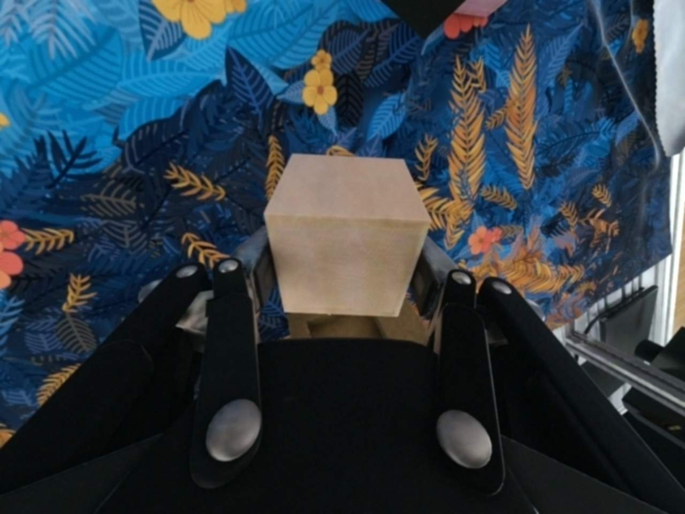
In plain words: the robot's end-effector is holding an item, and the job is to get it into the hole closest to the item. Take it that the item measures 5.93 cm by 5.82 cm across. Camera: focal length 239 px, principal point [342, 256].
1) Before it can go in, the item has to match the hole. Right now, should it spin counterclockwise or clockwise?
counterclockwise
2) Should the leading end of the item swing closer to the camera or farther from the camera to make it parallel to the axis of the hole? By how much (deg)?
0.7° farther
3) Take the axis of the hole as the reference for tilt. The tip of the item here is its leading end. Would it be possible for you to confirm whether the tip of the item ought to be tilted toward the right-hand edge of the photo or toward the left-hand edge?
It ought to be tilted toward the right-hand edge.
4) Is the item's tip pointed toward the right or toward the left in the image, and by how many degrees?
Toward the left, 7.0°
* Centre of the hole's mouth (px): [349, 339]
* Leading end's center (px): [342, 274]
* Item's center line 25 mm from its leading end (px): [344, 242]
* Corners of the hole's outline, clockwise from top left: [306, 321], [368, 301], [399, 360], [323, 390]
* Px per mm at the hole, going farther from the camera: 1.1
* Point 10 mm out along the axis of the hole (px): [348, 333]
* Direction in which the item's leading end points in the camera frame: [-0.04, 0.74, 0.68]
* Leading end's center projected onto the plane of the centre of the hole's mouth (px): [349, 339]
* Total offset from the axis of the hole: 0.8 mm
